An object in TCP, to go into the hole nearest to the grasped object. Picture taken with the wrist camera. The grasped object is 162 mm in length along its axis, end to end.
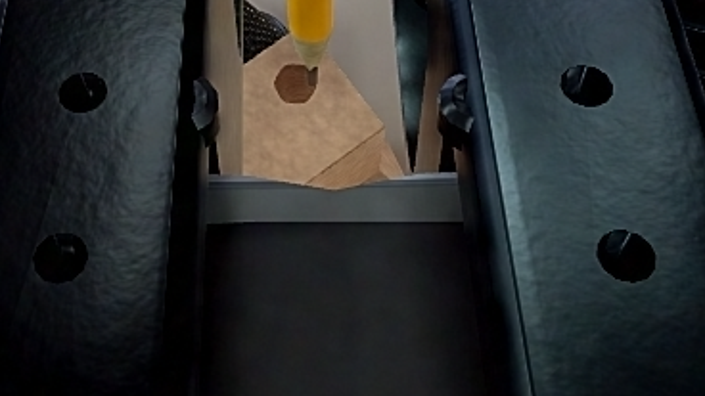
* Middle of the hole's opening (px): (295, 83)
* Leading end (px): (312, 84)
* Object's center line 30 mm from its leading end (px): (310, 13)
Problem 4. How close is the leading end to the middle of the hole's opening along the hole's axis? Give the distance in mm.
Unclear from nearly end-on: about 0 to 9 mm. A look from the side would help.
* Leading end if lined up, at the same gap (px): (294, 76)
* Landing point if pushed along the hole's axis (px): (313, 91)
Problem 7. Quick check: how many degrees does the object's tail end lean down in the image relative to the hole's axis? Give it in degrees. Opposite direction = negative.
-8.8
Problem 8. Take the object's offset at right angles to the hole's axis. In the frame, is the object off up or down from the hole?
down
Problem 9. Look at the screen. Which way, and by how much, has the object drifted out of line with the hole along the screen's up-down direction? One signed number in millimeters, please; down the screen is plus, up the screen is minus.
+1.7 mm
